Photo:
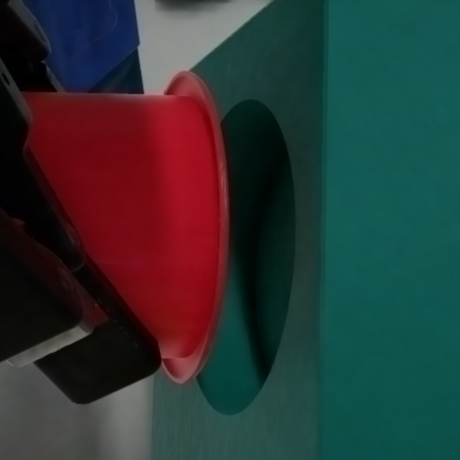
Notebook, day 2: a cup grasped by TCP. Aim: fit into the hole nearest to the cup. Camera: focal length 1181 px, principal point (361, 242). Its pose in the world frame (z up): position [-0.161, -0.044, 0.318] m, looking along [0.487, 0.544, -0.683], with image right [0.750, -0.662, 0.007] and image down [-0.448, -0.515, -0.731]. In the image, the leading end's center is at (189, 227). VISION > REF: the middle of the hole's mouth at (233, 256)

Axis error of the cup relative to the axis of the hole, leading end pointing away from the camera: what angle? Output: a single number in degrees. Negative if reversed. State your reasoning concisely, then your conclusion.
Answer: Leading end at (189, 227)
20 mm back along its center line: (101, 225)
If it were straight, that would be at (102, 219)
The difference has a component of 1.3 px farther from the camera
At about 1.08 px/mm, that's 1.3 / 1.08 = 1.2 mm
Its rear end leans asin(1.2 / 20) = 3° that way, so its leading end points closer to the camera
Answer: -3
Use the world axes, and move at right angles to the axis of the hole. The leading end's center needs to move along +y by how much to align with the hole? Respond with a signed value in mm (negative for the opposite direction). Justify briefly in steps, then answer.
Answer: Move down in the image ≈ 5.9 mm, along [-0.51, -0.47, -0.72]
Move farther from the camera ≈ 3.8 mm, along [0.12, 0.79, -0.60]
y: 5.9 × -0.47 + 3.8 × 0.79 = 0.2 mm
Answer: 0.2
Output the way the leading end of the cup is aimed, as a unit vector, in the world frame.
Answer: [0.87, -0.41, -0.26]
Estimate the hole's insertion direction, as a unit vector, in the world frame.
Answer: [0.85, -0.39, -0.35]
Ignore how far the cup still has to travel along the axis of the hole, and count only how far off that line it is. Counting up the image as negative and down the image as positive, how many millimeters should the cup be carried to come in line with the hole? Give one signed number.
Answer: +5.9 mm
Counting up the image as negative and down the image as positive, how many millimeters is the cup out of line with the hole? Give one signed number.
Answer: -5.9 mm
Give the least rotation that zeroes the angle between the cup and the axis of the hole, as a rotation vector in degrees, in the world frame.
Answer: [2, 5, 0]
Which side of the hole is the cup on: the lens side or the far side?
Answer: the lens side
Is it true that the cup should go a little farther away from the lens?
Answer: Yes
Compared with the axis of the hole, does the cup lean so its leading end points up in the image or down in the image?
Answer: Up
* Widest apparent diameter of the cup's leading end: 308 px
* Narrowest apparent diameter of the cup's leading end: 77 px
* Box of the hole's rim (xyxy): [184, 99, 295, 415]
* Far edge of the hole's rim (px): (185, 251)
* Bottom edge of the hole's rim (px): (220, 413)
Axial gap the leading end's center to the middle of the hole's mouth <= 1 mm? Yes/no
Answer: No
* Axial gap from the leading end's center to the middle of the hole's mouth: 12.5 mm
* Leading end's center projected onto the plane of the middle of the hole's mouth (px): (241, 231)
